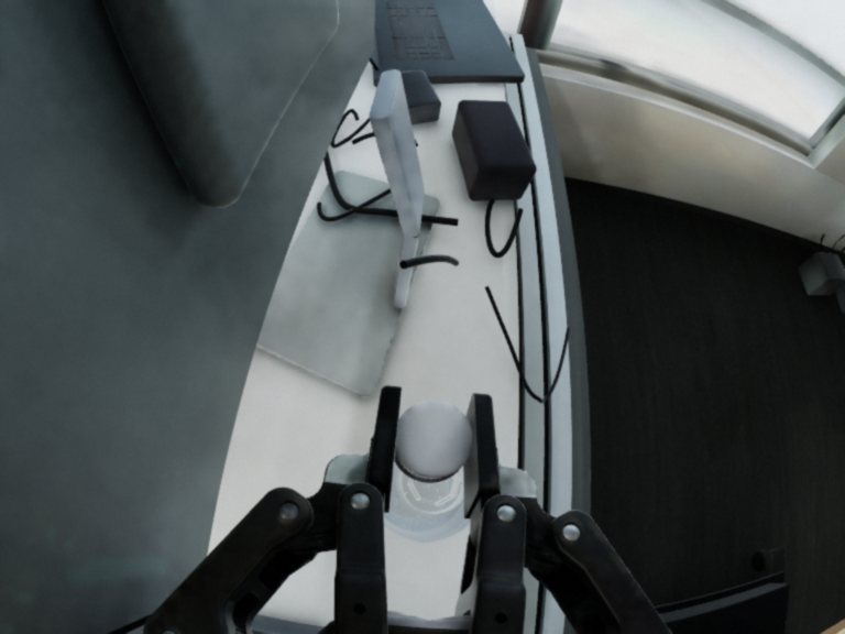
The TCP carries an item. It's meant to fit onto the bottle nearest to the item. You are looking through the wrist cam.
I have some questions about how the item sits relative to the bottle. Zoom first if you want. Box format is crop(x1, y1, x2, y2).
crop(340, 380, 510, 550)
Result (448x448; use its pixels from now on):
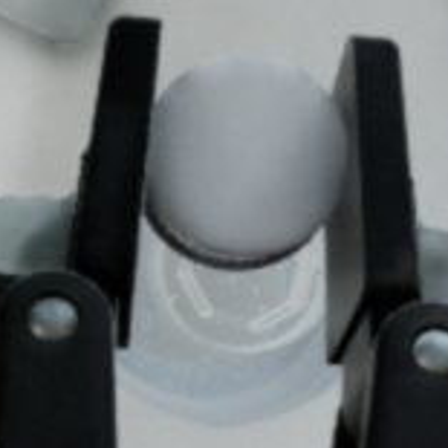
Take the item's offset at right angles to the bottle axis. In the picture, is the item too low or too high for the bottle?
It's too high in the picture.
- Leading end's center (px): [235, 170]
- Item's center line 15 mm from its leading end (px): [246, 154]
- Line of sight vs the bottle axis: 6°
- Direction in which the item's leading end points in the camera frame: [-0.07, 0.42, 0.90]
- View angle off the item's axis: 9°
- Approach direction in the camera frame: [-0.07, 0.41, 0.91]
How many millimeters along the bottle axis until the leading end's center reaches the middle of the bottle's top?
Can't tell exactly from nearly end-on: roughly 11 to 30 mm. A look from the side would settle it.
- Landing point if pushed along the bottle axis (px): [221, 189]
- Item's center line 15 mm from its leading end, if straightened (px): [246, 155]
